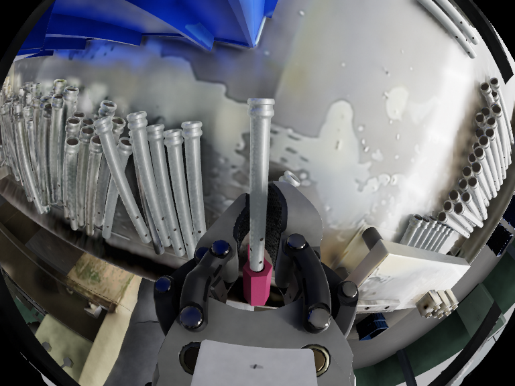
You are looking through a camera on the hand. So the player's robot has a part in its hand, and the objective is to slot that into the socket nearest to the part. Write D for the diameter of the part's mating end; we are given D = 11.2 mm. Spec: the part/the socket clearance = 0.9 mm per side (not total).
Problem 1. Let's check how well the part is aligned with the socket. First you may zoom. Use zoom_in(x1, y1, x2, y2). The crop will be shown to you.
zoom_in(200, 210, 300, 310)
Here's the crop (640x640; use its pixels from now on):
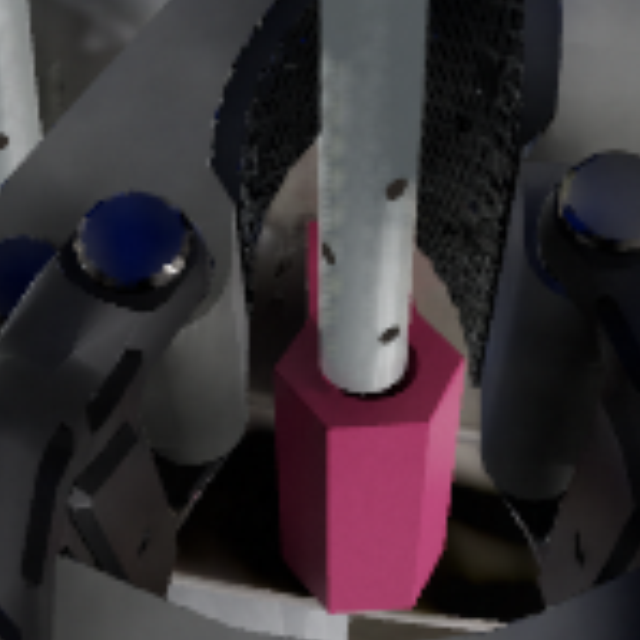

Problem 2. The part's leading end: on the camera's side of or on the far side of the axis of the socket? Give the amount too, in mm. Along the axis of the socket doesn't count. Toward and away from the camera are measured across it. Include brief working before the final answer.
Leading end at (363, 363), socket at (370, 363)
Gap along the axis ≈ 2.3 mm
Pushed straight in, it lands at (362, 374)
Its miss has a component of 11.5 px towards the camera
Scale that way ≈ 5.57 px/mm
Offset = 11.5 / 5.57 = 2.1 mm
Final answer: Camera's side, 2.1 mm
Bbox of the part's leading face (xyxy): [320, 332, 405, 395]
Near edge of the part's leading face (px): (361, 395)
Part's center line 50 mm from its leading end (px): (372, 57)
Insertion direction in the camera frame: [-0.02, 0.88, 0.47]
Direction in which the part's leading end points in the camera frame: [-0.02, 0.88, 0.47]
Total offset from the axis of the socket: 2.3 mm
